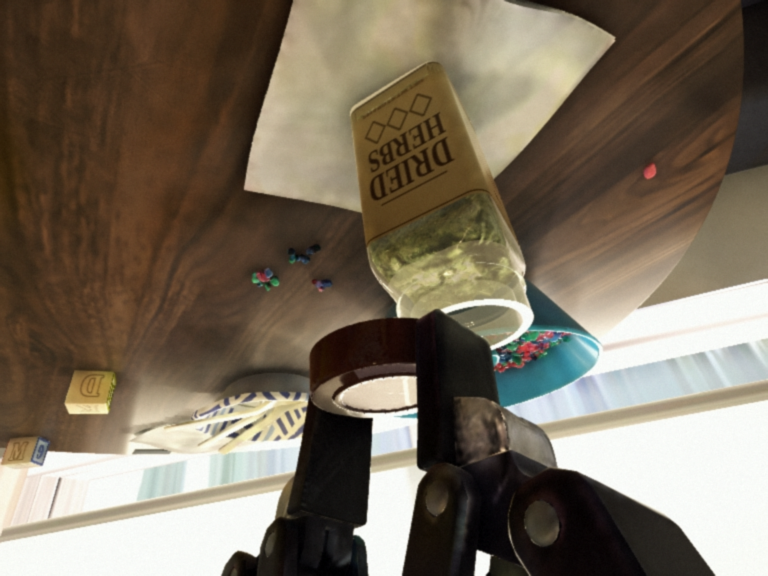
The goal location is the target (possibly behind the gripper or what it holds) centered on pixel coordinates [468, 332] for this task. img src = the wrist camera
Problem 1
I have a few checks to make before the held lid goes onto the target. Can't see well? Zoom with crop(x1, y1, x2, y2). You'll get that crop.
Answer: crop(190, 90, 650, 550)
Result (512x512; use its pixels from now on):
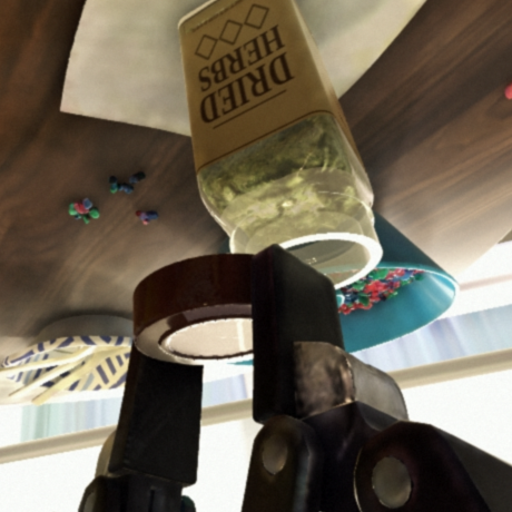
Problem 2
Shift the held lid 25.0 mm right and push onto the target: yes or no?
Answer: Yes. It's already straight, so go ahead.
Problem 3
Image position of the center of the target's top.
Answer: (309, 269)
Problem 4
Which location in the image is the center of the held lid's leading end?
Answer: (218, 294)
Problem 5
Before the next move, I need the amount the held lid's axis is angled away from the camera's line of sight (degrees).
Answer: 65°
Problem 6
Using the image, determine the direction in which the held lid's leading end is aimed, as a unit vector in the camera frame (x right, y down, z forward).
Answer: [-0.09, -0.82, 0.56]
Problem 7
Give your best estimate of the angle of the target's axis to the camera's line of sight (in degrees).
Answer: 66°
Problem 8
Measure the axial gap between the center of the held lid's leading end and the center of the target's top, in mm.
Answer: 2.0 mm
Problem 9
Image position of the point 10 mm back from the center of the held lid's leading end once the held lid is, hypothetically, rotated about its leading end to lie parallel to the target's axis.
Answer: (223, 330)
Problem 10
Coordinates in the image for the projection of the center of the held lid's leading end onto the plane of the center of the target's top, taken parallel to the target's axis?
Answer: (217, 287)
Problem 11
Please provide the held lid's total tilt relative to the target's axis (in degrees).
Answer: 2°
